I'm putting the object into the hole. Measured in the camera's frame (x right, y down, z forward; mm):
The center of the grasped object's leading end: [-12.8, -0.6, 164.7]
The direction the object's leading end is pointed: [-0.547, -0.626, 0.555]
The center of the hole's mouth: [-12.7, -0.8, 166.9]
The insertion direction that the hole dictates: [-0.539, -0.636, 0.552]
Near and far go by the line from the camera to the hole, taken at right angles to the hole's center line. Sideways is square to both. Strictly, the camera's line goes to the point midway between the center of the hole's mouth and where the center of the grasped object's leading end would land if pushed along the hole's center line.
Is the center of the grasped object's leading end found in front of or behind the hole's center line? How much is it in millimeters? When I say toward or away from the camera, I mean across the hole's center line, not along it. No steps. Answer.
1.8 mm in front
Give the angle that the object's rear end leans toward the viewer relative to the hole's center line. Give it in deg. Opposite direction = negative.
0.3
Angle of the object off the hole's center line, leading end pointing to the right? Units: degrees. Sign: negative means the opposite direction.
-0.7
